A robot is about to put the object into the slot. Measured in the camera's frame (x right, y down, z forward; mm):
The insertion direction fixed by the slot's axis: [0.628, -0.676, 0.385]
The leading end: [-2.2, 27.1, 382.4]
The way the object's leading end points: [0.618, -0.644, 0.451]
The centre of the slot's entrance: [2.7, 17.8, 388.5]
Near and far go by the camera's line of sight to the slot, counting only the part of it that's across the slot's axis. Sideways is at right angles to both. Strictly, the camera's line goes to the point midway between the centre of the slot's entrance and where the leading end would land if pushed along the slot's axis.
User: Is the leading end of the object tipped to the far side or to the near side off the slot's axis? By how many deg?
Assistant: 4° to the far side

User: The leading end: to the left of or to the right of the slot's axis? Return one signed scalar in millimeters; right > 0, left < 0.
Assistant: 2.9

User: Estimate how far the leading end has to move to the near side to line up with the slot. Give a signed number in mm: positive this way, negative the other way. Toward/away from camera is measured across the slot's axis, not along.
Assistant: -1.6
